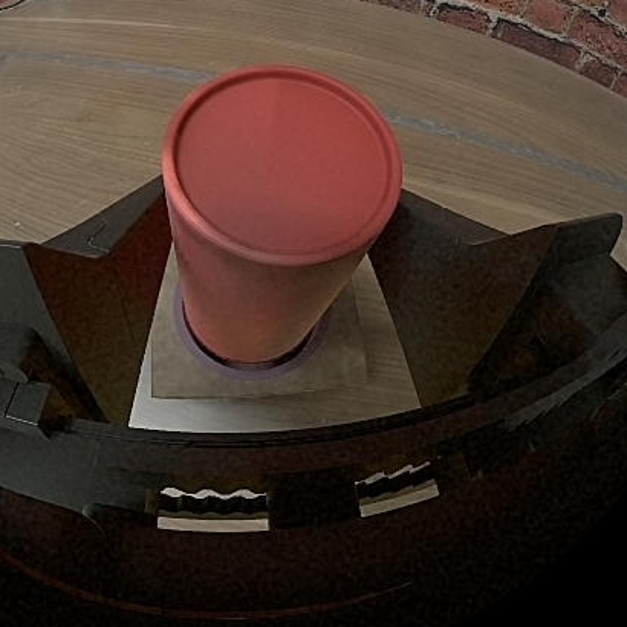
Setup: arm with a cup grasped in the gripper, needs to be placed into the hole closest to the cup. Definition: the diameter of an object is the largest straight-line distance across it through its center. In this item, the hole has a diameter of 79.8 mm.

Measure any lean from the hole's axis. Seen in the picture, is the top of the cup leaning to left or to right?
right

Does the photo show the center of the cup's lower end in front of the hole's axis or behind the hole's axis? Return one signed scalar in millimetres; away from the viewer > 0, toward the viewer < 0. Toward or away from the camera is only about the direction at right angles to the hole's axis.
0.5

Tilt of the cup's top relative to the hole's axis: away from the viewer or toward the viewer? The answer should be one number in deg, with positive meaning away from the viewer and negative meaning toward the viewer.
-3.9

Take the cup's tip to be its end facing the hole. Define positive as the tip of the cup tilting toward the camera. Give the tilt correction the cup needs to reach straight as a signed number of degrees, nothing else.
3.9
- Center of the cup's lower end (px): (251, 297)
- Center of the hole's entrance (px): (252, 302)
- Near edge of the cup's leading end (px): (248, 364)
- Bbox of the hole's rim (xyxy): [182, 239, 321, 371]
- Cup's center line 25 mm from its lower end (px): (254, 286)
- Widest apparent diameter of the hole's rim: 140 px
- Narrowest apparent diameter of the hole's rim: 130 px

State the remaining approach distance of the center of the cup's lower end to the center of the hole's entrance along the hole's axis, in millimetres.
Can't tell exactly from this far: roughly 2 to 23 mm. A closer look would settle it.
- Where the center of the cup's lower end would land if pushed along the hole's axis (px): (251, 301)
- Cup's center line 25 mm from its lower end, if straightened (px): (251, 282)
